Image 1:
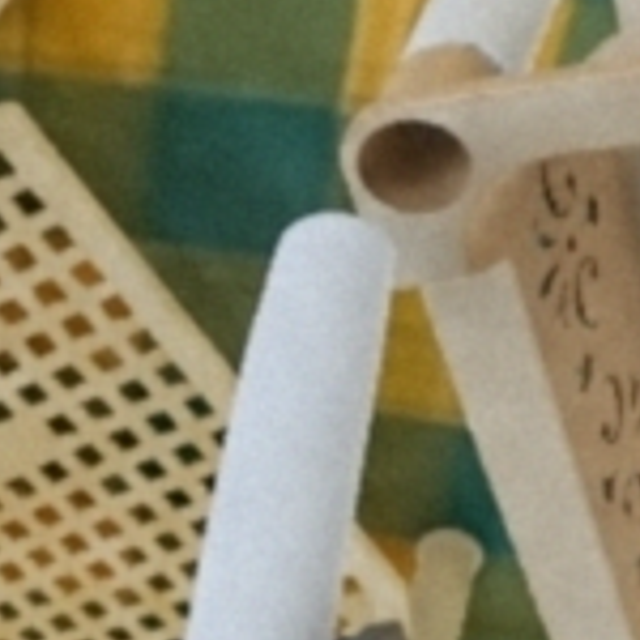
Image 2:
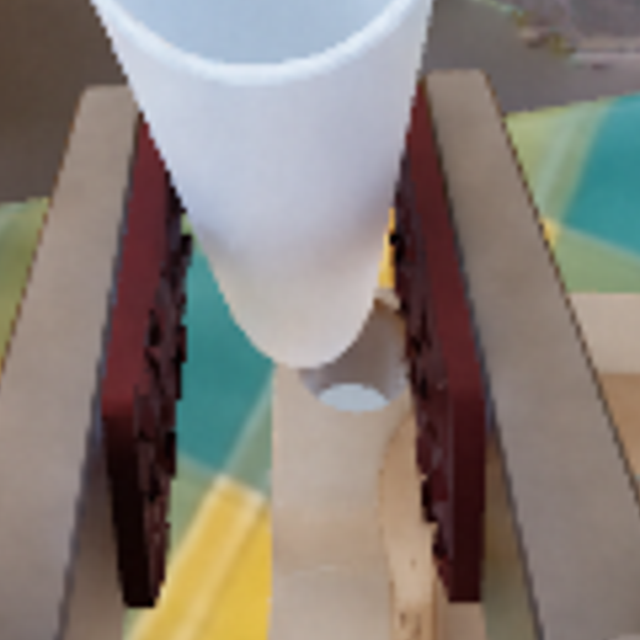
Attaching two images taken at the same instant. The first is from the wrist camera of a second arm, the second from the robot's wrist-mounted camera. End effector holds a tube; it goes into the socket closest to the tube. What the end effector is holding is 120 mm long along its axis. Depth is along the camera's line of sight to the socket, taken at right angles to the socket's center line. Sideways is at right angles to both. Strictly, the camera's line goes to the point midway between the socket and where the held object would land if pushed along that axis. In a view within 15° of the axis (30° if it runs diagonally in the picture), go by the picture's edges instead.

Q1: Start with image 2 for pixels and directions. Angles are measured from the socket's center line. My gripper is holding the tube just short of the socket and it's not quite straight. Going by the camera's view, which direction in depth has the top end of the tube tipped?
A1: Toward the camera
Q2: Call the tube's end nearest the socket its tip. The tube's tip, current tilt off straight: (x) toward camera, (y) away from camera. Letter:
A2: y
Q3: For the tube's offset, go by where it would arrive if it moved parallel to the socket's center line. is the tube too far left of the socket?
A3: yes
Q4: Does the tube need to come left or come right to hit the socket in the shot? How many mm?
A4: Right, 6.7 mm
